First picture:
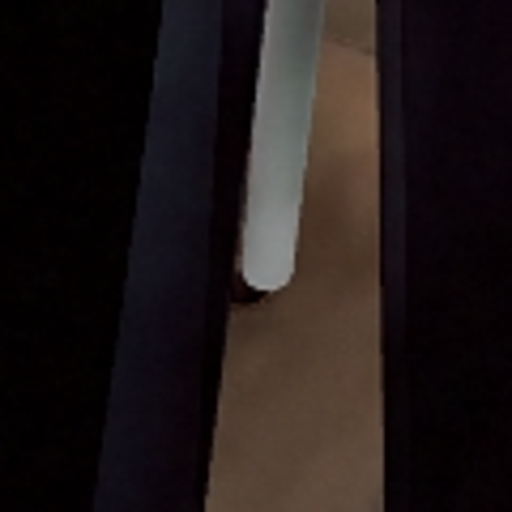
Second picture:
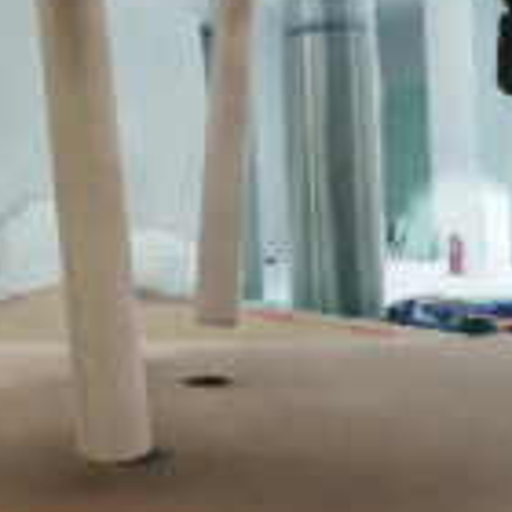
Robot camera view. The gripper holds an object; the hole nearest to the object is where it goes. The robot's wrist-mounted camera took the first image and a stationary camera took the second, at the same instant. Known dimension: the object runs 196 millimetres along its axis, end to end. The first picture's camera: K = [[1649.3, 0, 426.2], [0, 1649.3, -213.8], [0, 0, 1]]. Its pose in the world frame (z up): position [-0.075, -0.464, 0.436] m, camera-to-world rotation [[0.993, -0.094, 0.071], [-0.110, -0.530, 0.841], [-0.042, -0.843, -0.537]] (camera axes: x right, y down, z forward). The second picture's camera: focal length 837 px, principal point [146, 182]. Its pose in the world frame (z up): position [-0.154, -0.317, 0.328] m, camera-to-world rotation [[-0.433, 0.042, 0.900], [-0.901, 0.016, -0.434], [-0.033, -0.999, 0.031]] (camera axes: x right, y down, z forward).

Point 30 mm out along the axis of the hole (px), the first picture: [211, 47]
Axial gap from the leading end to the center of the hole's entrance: 4.7 mm
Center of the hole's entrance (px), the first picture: [246, 286]
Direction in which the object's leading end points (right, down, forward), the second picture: [-0.08, 0.97, -0.24]
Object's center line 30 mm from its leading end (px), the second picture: [233, 41]
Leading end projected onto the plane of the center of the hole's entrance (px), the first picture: [271, 306]
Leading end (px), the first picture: [266, 272]
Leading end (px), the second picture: [216, 326]
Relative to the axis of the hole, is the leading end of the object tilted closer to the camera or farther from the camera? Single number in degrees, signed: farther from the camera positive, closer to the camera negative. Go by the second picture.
-13
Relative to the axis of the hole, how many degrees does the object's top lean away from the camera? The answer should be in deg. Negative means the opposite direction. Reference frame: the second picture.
13
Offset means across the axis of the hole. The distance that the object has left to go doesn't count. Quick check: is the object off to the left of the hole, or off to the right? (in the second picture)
It's off to the right.
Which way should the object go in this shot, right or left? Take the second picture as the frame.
It should go left.
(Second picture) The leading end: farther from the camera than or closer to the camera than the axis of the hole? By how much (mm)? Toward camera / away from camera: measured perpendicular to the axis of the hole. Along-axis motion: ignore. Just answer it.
Farther, 3.4 mm
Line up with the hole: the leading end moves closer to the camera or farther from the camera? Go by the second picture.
Closer
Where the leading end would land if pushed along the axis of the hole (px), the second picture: [218, 374]
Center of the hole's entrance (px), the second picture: [205, 382]
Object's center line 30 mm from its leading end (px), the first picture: [287, 72]
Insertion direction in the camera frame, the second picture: [0.03, 1.00, -0.03]
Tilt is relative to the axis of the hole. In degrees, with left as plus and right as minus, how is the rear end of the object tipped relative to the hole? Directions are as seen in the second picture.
-6°
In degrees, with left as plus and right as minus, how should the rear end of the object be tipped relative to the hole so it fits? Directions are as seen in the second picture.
+6°
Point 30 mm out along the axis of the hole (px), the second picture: [194, 63]
